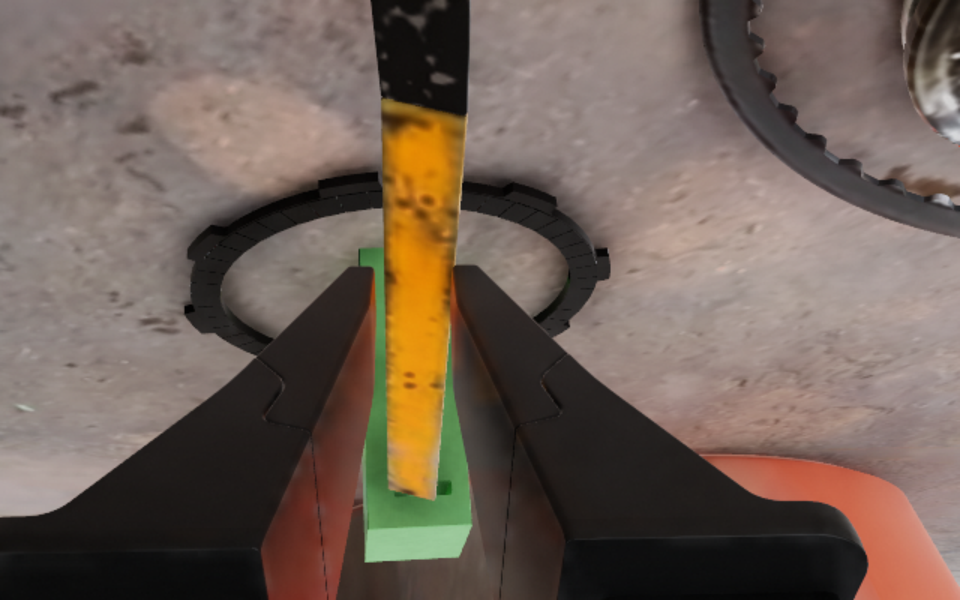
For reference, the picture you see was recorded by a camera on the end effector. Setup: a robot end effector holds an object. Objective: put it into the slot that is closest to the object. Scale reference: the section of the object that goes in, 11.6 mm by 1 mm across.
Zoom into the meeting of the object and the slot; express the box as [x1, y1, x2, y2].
[310, 410, 470, 570]
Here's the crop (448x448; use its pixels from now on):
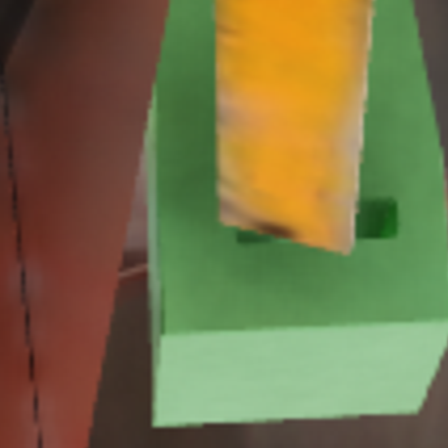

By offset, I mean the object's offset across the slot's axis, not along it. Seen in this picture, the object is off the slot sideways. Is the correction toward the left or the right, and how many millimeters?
Toward the right, 2.3 mm

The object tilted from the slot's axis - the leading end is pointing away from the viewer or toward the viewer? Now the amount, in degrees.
toward, 3.6°

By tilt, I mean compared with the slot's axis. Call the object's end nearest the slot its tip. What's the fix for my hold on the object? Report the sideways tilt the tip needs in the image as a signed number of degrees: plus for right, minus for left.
-3.8°

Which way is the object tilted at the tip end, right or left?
Right

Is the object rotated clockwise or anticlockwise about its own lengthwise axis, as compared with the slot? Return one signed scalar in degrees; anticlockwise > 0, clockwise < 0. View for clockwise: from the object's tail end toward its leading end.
-18.7

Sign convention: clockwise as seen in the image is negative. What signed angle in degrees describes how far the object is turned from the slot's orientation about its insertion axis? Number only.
-18.7

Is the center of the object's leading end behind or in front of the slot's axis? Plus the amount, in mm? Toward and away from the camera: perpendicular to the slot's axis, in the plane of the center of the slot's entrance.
in front, 3.5 mm

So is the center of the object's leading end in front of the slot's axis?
yes
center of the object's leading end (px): (285, 234)
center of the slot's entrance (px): (316, 221)
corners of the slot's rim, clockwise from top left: (233, 204), (396, 197), (399, 237), (235, 245)
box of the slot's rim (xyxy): [233, 197, 399, 245]
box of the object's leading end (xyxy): [218, 212, 352, 256]
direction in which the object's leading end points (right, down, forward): [-0.06, 0.52, 0.85]
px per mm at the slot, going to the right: 11.6
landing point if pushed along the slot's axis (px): (281, 254)
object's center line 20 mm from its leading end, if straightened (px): (300, 161)
